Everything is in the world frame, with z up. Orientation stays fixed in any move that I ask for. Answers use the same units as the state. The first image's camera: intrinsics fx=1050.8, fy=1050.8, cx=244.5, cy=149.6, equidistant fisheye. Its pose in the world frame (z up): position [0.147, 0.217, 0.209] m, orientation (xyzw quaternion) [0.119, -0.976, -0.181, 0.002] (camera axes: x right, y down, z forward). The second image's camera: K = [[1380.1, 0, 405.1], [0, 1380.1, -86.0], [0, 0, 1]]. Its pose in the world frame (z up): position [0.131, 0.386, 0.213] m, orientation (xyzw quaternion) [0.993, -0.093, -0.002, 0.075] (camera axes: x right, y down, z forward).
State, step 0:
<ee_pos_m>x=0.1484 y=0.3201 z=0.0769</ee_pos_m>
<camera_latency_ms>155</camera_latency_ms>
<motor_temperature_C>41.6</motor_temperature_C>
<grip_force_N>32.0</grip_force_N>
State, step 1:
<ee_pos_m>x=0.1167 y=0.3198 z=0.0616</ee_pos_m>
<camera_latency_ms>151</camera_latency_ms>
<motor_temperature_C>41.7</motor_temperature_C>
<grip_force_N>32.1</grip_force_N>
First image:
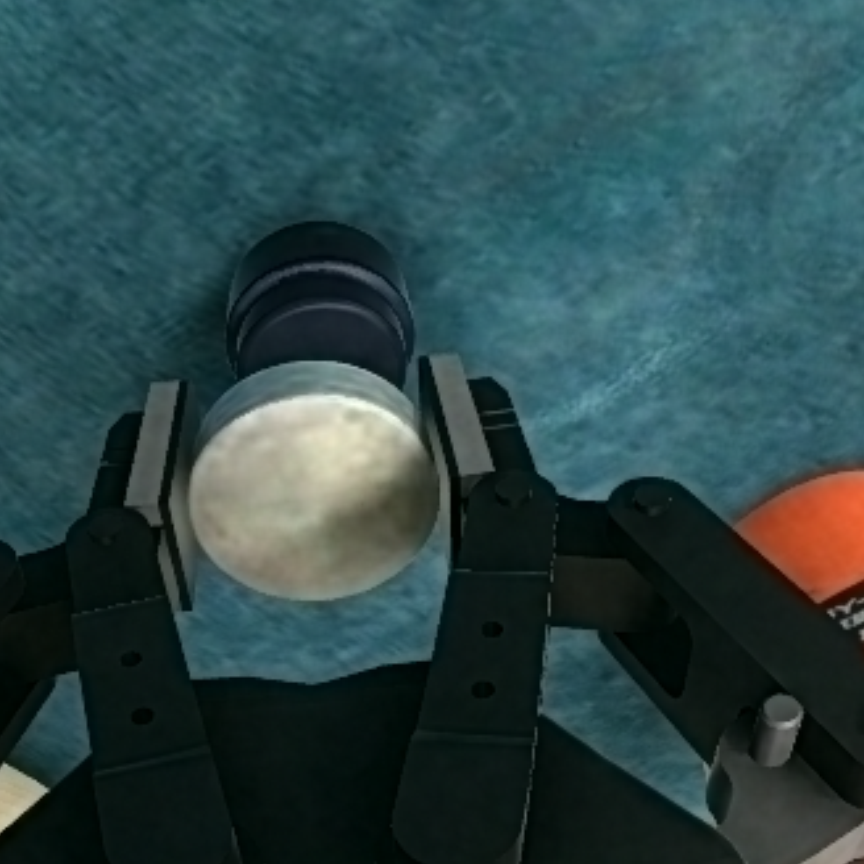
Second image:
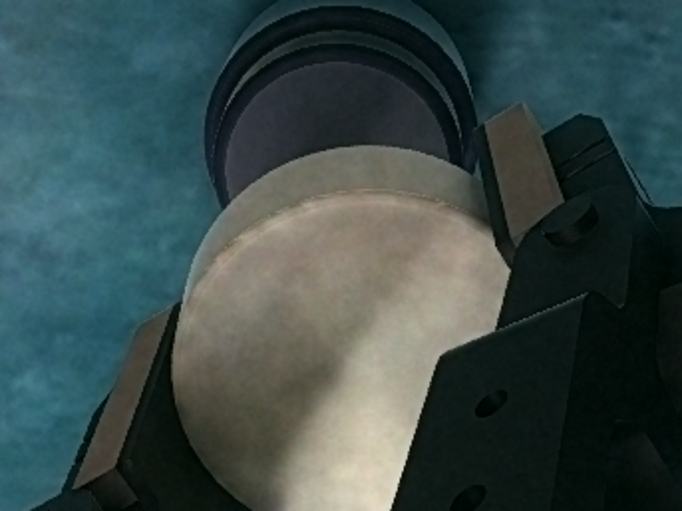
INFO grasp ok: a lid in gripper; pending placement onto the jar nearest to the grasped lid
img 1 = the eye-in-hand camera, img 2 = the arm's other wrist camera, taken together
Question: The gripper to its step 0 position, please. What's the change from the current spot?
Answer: x=0.0317 y=0.0003 z=0.0153
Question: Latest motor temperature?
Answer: 41.7 C
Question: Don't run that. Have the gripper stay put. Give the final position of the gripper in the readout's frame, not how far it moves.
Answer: x=0.1167 y=0.3198 z=0.0616
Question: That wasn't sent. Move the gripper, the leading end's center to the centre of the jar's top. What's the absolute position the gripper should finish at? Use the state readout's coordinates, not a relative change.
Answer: x=0.1129 y=0.3244 z=0.0258
